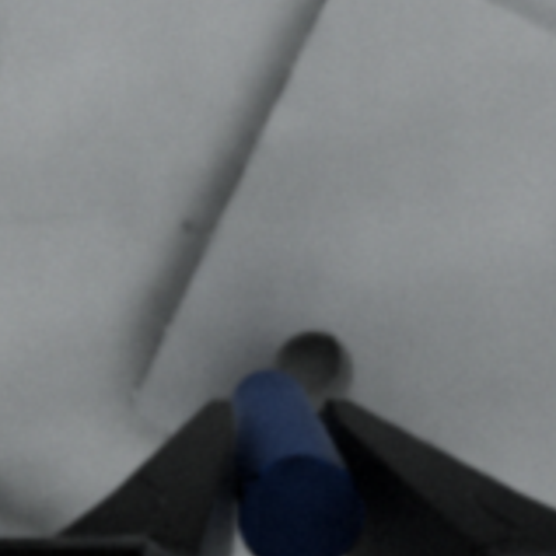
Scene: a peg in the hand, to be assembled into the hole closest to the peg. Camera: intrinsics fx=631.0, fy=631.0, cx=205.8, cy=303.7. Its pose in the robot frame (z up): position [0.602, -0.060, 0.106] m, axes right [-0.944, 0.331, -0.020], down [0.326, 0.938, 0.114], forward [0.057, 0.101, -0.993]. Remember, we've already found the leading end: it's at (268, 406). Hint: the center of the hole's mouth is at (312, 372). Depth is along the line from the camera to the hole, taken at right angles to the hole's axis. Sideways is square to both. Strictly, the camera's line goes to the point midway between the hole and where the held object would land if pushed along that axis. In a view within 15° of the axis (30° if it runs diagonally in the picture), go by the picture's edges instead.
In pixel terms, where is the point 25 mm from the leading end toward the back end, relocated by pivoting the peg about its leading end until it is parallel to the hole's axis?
(280, 448)
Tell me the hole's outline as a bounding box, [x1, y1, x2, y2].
[272, 332, 353, 411]
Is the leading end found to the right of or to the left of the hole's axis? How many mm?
Left, 11 mm
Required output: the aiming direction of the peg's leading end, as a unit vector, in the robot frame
[0.01, -0.01, -1.00]
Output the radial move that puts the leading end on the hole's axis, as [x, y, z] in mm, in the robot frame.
[-10.9, -3.4, 0.0]
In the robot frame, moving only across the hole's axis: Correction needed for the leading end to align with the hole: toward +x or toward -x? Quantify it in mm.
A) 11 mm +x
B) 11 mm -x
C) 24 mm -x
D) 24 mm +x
B
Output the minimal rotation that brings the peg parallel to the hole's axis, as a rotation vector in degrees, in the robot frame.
[1, 1, 0]
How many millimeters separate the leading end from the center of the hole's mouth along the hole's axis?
Can't tell exactly from this far: roughly 0 to 6 mm. A closer look would help.
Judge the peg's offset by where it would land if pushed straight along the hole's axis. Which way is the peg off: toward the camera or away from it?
Away from the camera, 2 mm.
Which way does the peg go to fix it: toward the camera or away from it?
Toward the camera, 2 mm.
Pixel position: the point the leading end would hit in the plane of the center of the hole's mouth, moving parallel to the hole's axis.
(267, 404)
